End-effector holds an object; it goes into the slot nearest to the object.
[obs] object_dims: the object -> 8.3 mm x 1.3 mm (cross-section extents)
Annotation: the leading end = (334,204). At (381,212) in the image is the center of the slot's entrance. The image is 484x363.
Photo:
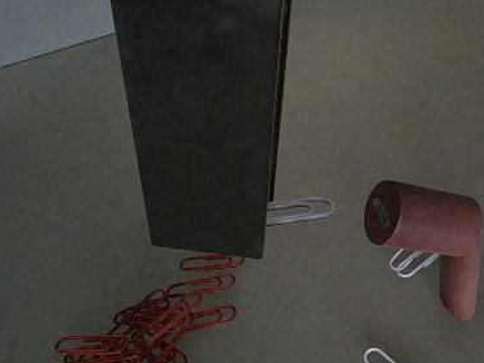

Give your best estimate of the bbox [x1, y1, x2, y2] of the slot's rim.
[374, 200, 388, 225]
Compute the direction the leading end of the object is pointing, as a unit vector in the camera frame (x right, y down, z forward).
[0.93, -0.17, 0.32]
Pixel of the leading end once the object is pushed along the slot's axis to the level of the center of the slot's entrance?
(381,212)
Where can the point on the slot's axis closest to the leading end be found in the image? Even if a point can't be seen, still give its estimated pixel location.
(334,204)
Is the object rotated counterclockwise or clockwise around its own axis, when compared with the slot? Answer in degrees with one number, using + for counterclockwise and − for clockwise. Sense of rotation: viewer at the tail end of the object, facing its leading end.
2
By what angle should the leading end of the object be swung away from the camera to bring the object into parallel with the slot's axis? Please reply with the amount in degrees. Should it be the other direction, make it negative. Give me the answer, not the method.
3
